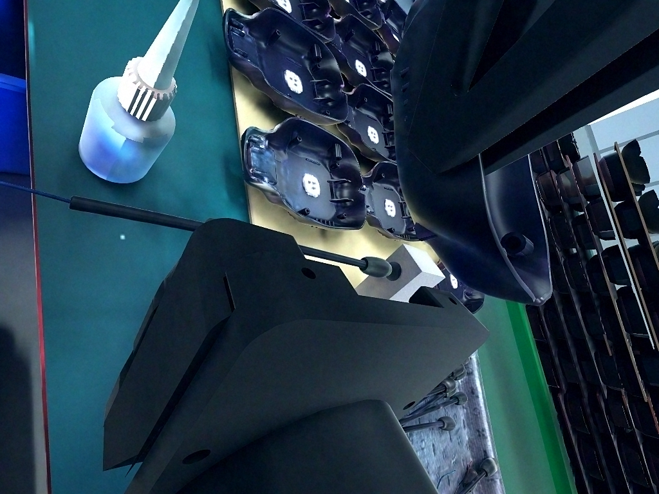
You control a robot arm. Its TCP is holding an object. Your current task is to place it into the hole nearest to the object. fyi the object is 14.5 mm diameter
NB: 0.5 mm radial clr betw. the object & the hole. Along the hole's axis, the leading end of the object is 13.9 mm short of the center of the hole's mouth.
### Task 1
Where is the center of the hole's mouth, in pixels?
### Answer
x=392, y=271

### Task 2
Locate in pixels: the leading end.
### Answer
x=386, y=269

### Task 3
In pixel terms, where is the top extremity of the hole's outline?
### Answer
x=395, y=261

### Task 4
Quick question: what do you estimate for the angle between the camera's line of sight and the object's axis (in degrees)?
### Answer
36 deg

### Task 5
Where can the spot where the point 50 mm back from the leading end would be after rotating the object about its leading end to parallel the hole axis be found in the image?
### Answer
x=341, y=259

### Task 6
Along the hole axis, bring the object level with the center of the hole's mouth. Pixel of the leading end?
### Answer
x=397, y=272

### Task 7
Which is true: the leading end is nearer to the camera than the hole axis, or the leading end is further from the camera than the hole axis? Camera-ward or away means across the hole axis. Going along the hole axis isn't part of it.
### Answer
nearer

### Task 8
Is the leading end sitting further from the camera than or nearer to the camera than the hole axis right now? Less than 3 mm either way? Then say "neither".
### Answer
nearer
